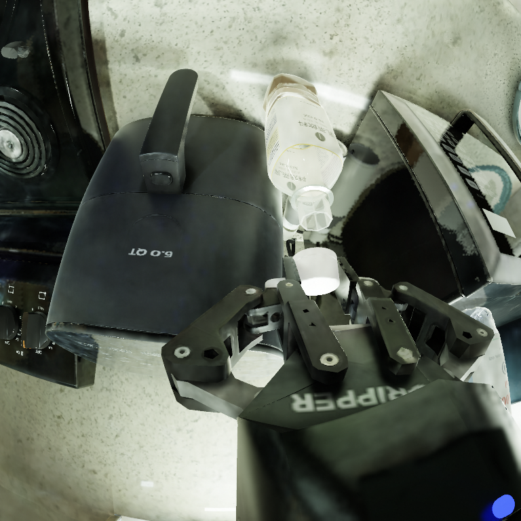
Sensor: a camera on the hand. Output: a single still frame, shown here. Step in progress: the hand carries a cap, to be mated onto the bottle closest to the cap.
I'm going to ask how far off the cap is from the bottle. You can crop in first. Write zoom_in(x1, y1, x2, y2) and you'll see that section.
zoom_in(250, 180, 380, 310)
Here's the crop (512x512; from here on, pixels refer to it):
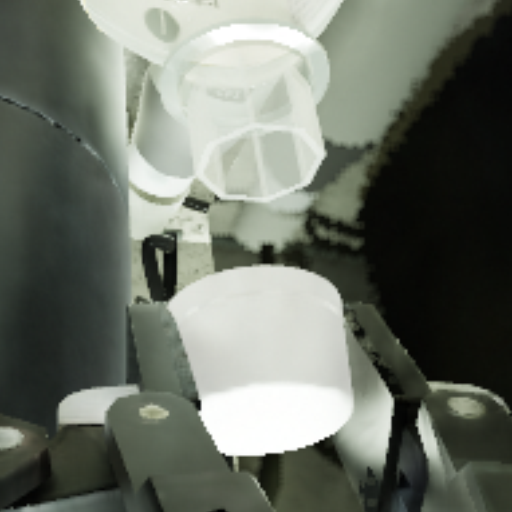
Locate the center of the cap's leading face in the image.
[252, 312]
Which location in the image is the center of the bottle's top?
[260, 164]
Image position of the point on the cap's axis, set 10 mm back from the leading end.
[258, 366]
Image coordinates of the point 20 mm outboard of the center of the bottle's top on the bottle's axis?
[275, 257]
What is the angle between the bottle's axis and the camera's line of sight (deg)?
53
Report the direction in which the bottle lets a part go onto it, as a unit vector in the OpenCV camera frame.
[-0.02, -0.87, 0.49]
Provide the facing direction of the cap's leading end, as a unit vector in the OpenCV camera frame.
[0.01, -0.87, 0.50]
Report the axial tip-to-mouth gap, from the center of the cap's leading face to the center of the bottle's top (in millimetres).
30.8
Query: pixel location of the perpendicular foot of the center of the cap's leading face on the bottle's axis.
[284, 313]
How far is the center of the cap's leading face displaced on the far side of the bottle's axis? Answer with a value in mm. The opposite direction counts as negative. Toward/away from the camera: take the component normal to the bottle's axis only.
-1.8
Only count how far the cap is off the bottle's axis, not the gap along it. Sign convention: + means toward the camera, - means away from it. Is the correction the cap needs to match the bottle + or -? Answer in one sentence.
The correction is -.
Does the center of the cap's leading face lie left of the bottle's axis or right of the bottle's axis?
Left
